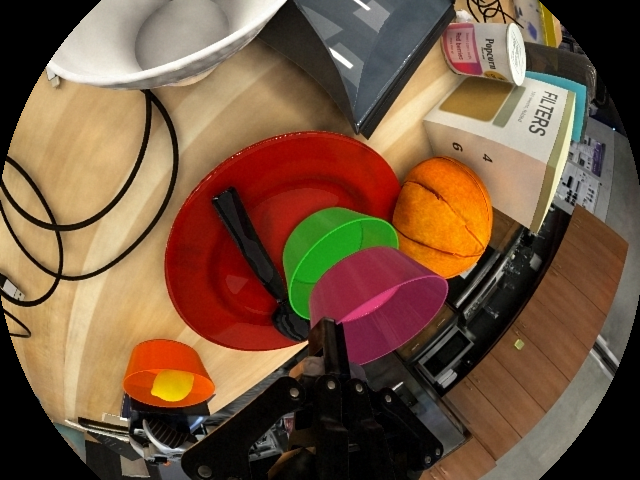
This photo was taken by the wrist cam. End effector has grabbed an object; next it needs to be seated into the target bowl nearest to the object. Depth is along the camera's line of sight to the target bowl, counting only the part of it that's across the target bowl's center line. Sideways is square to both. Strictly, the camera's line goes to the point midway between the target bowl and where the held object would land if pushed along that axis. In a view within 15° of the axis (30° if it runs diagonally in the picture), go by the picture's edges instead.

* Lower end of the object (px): (360, 288)
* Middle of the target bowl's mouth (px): (349, 276)
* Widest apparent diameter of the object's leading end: 106 px
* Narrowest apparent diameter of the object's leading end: 59 px
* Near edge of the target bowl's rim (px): (319, 242)
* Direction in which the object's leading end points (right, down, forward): [-0.32, -0.58, 0.75]
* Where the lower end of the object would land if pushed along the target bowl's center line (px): (350, 277)
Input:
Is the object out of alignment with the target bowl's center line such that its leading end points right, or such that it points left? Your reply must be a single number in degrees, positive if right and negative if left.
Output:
9
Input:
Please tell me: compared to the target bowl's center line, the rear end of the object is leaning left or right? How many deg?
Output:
9° left
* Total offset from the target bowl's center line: 1.9 mm
